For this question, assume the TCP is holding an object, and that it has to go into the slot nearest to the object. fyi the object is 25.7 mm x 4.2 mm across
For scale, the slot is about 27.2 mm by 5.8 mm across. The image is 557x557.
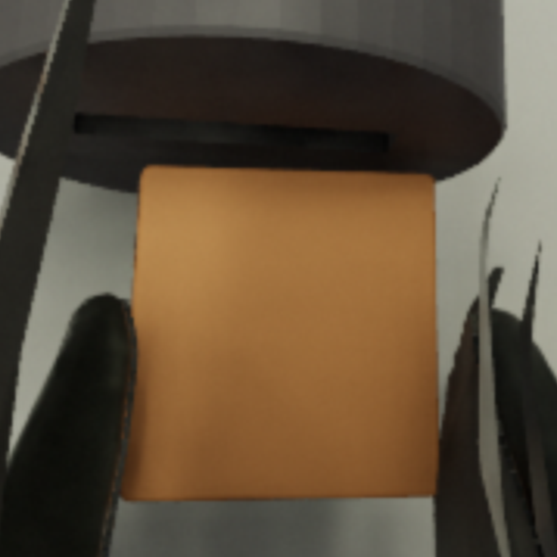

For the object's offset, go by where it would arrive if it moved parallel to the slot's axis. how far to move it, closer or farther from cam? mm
closer, 5.1 mm

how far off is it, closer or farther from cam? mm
farther, 5.1 mm

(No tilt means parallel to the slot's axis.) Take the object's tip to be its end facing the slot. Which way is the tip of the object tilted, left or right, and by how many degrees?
Left, 2 degrees

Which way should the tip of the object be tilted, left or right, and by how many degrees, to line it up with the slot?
Right, 2 degrees

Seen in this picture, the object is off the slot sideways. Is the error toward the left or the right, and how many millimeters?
Toward the right, 4.8 mm

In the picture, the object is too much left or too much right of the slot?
Too much right

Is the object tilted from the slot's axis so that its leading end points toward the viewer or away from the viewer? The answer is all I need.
toward

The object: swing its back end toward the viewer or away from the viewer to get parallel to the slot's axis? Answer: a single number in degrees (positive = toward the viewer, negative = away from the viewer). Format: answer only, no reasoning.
6

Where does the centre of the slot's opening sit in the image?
(235, 133)

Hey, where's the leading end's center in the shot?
(288, 173)

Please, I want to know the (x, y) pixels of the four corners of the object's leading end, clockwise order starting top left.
(141, 164), (435, 173), (425, 181), (139, 173)

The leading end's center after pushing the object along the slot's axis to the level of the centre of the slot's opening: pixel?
(289, 153)

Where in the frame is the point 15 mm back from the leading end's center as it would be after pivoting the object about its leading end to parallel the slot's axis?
(278, 353)
